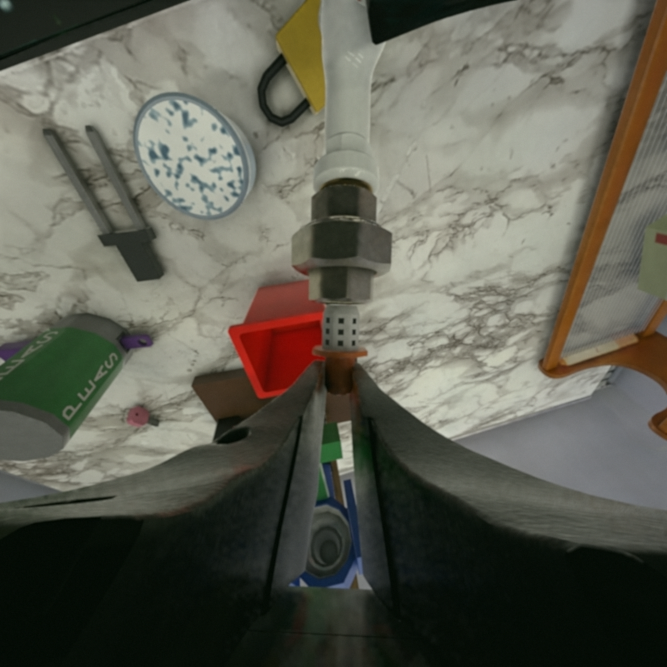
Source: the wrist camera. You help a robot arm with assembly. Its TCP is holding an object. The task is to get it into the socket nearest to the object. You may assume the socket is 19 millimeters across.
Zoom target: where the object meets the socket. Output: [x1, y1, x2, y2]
[250, 270, 400, 420]
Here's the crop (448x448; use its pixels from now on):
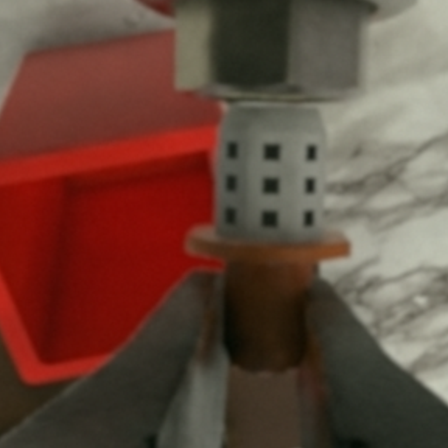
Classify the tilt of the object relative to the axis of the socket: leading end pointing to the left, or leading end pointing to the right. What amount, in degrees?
1° right
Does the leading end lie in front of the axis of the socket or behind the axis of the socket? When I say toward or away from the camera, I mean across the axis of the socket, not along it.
Behind
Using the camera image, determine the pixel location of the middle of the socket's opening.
[272, 98]
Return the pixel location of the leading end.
[272, 106]
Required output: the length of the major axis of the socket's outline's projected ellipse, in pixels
133
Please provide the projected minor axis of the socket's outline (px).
8
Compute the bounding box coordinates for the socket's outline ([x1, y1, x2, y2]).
[206, 93, 339, 102]
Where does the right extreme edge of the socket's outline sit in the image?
[339, 99]
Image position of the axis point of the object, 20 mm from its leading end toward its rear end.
[268, 230]
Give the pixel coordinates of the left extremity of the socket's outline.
[206, 96]
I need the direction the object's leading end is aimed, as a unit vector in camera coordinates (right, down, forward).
[0.03, -1.00, -0.09]
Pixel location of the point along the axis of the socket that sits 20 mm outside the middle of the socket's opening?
[269, 236]
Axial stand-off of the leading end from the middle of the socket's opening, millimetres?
0.6 mm
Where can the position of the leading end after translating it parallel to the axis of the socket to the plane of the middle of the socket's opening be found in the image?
[273, 102]
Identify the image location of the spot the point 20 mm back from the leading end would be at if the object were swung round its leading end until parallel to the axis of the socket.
[269, 231]
